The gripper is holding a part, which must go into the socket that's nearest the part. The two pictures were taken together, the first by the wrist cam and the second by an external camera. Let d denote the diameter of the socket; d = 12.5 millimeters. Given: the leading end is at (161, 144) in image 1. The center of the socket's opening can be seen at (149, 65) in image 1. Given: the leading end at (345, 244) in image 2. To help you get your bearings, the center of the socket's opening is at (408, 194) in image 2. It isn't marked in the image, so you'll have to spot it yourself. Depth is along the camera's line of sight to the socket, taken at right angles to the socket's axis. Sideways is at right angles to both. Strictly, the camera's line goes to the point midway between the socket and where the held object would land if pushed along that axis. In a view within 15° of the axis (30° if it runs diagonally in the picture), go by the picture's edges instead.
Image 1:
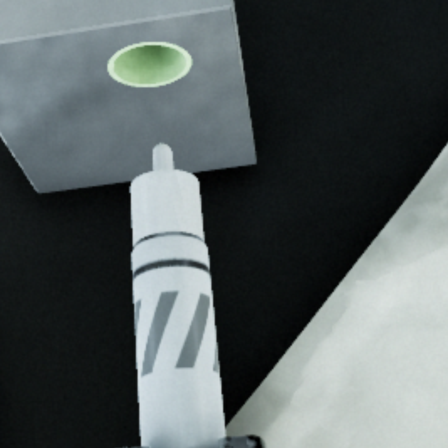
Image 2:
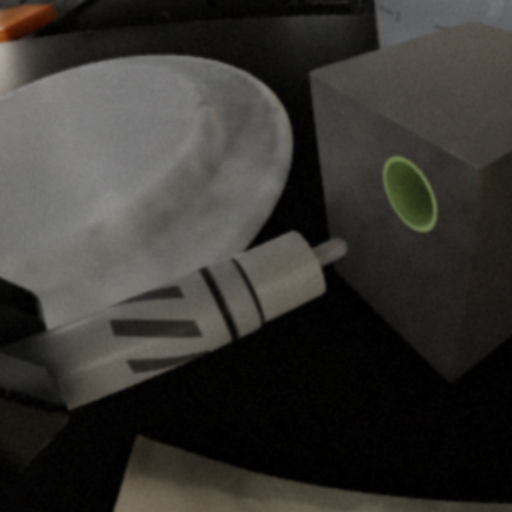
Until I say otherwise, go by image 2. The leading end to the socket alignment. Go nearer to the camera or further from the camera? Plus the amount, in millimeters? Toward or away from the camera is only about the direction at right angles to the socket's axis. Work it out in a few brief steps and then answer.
Image 2: leading end at (345, 244), socket at (408, 194)
Image 1: leading end at (161, 144), socket at (149, 65)
Let g be the gap along the axis, d the offset away from image 2's camera, and s the offset downward in image 2
s ≈ 2.4 mm
In image 2 it looks 12.8 mm out along the axis: 0.86 g + 0.52 d - 0.01 s = 12.8
In image 1 it looks 0.9 mm across the axis (right is positive): -0.6 d + 0.8 s = 0.9
Solving: g = 13.9 mm, d = 1.7 mm
Answer: 1.7 mm nearer
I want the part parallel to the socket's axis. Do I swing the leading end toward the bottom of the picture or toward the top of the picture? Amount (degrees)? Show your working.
Leading end at (345, 244)
30 mm back along its center line: (174, 323)
If it were straight, that would be at (175, 326)
The difference has a component of 3.8 px toward the top of the picture
At about 6.85 px/mm, that's 3.8 / 6.85 = 0.6 mm
Its back end leans asin(0.6 / 30) = 1° that way, so its leading end points toward the bottom of the picture
Answer: 1° up
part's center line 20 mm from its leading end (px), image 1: (170, 259)
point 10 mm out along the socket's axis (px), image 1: (154, 116)
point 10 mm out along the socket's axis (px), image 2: (362, 219)
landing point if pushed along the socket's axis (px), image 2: (410, 209)
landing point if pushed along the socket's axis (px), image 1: (155, 73)
